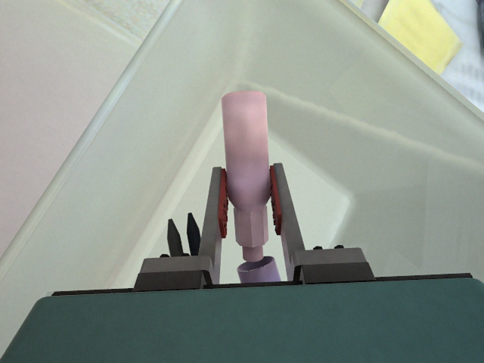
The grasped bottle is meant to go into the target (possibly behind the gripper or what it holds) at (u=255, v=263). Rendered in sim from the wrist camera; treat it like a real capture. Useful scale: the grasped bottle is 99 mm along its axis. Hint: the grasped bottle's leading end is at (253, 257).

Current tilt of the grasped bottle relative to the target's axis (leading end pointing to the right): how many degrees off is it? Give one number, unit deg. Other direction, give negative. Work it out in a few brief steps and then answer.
Leading end at (253, 257)
50 mm back along its center line: (248, 179)
If it were straight, that would be at (230, 181)
The difference has a component of 17.3 px to the right
At about 1.61 px/mm, that's 17.3 / 1.61 = 10.7 mm
Its rear end leans asin(10.7 / 50) = 12° that way, so its leading end points to the left
Answer: -12
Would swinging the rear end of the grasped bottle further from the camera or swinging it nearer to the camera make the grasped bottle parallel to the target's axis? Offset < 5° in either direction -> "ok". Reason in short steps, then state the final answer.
If it were straight, the grasped bottle would be seen about 76° from end-on
It's seen about 64° from end-on
Its rear end leans 76 - 64 = 12° nearer to the camera, so its leading end points further from the camera
Answer: further
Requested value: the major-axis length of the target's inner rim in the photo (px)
35
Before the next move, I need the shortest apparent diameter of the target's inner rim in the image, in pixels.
10
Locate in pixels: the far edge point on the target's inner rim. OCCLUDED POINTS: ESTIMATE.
(254, 258)
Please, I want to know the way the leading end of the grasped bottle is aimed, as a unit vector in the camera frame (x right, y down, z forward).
[0.06, 0.98, 0.17]
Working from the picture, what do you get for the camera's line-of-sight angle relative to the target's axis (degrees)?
74
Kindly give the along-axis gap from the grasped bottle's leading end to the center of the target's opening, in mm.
5.6
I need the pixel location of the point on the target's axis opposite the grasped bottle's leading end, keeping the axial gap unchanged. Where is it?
(253, 255)
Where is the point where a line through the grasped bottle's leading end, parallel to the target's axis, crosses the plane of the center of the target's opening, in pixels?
(255, 265)
